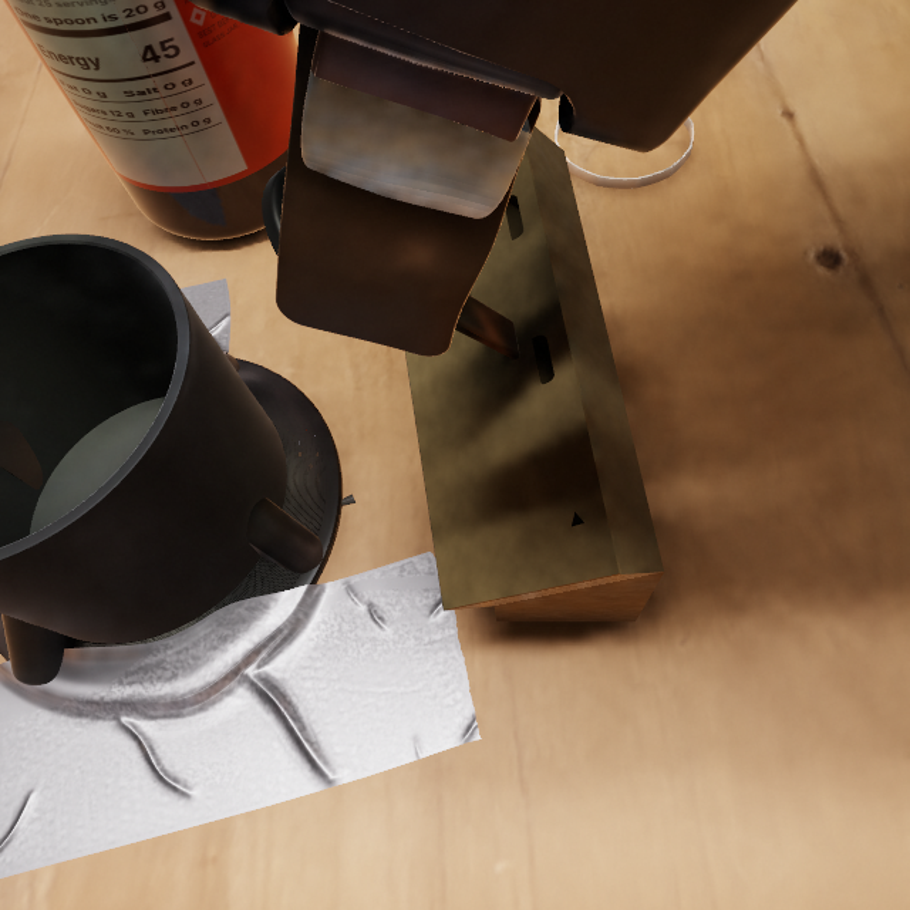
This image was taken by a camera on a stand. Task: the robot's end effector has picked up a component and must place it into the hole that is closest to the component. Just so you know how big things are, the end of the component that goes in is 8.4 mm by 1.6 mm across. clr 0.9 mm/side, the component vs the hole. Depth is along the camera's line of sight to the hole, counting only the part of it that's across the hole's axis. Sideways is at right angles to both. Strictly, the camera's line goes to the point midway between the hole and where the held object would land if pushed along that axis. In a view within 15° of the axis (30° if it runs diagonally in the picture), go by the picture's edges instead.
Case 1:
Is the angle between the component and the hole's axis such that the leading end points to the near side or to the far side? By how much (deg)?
2° to the far side
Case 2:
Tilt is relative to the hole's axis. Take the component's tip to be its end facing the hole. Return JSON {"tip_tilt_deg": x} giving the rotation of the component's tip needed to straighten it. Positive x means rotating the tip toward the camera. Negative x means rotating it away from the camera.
{"tip_tilt_deg": 2}
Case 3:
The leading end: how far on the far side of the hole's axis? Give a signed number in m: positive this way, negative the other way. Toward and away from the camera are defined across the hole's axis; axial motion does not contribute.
0.0019
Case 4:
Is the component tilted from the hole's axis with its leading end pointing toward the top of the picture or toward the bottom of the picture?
down
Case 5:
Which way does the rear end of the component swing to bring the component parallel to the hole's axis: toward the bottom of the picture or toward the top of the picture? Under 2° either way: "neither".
down
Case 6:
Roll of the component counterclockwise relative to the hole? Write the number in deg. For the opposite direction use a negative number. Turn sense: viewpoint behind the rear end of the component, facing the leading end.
1
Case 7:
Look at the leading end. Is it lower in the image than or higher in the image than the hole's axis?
higher
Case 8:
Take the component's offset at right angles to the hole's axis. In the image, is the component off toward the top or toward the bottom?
Top
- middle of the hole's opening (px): [543, 358]
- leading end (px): [515, 340]
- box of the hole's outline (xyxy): [532, 335, 554, 384]
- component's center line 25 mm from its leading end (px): [433, 294]
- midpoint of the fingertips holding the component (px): [383, 263]
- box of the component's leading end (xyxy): [508, 322, 521, 360]
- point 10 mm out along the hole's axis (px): [513, 347]
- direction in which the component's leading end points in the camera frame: [0.60, 0.17, 0.78]
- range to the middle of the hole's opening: 13.6 cm
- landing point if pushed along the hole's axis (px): [538, 350]
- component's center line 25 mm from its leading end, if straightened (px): [425, 305]
